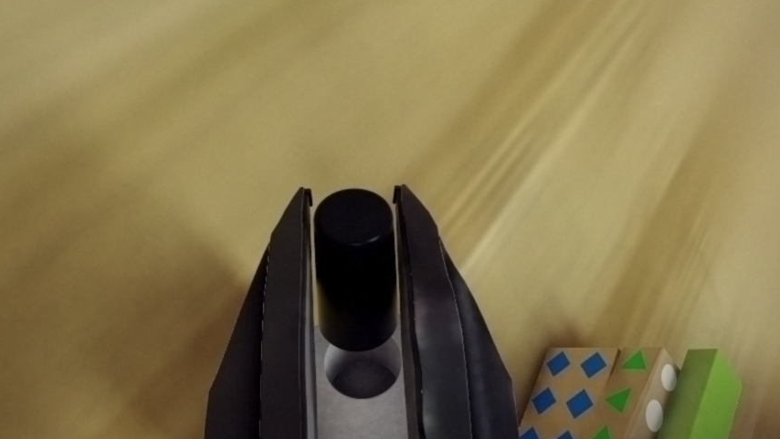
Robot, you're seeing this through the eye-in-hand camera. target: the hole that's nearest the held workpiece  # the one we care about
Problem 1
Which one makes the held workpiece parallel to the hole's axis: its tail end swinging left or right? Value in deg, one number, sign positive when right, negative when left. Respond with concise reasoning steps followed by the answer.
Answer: Leading end at (358, 317)
30 mm back along its center line: (353, 215)
If it were straight, that would be at (351, 230)
The difference has a component of 2.5 px right
At about 5.92 px/mm, that's 2.5 / 5.92 = 0.4 mm
Its tail end leans asin(0.4 / 30) = 1° that way, so its leading end points left
So: -1
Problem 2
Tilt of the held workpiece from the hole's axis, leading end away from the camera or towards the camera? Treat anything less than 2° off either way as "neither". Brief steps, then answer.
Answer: Leading end at (358, 317)
30 mm back along its center line: (353, 215)
If it were straight, that would be at (351, 230)
The difference has a component of 15.9 px away from the camera
At about 4.73 px/mm, that's 15.9 / 4.73 = 3.4 mm
Its tail end leans asin(3.4 / 30) = 7° that way, so its leading end points towards the camera
So: Towards
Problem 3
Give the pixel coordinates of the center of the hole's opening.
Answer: (362, 361)
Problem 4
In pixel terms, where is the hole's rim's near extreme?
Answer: (365, 398)
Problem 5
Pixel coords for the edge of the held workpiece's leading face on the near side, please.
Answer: (360, 352)
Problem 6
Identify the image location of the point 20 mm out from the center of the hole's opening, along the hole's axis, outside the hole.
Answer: (359, 318)
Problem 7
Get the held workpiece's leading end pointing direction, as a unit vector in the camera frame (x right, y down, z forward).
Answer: [-0.02, 0.71, 0.70]
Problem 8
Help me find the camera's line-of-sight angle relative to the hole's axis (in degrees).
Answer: 25
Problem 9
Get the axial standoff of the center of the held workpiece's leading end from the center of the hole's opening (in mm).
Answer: 19.8
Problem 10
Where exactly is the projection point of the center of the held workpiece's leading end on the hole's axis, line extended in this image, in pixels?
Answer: (360, 318)
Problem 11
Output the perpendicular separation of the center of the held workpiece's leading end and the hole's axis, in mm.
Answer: 0.4
